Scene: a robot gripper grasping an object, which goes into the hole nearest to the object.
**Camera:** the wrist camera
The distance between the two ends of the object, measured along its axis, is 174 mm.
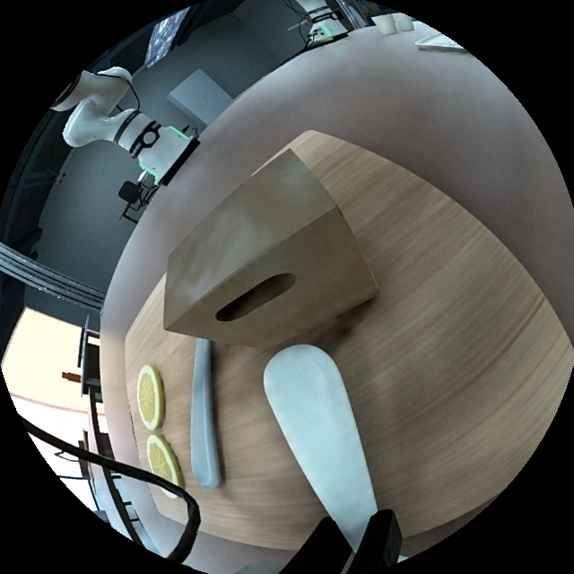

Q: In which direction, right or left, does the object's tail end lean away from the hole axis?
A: Right

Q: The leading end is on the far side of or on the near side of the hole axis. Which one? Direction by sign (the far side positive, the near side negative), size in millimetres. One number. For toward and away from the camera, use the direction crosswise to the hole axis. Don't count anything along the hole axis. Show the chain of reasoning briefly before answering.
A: Leading end at [286, 348], hole at [252, 300]
Gap along the axis ≈ 9.1 mm
Pushed straight in, it lands at [278, 321]
Its miss has a component of 25.8 px to the far side
Scale that way ≈ 1.56 px/mm
Offset = 25.8 / 1.56 = 16.5 mm
So: 16.5

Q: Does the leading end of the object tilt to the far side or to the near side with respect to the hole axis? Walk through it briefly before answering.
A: Leading end at [286, 348]
50 mm back along its center line: [342, 489]
If it were straight, that would be at [333, 500]
The difference has a component of 7.1 px to the far side
At about 1.42 px/mm, that's 7.1 / 1.42 = 5.0 mm
Its tail end leans asin(5.0 / 50) = 6° that way, so its leading end points to the near side
So: Near side
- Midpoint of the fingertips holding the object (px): [363, 527]
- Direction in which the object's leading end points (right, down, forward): [-0.33, -0.85, 0.42]
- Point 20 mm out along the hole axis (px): [271, 383]
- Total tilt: 7°
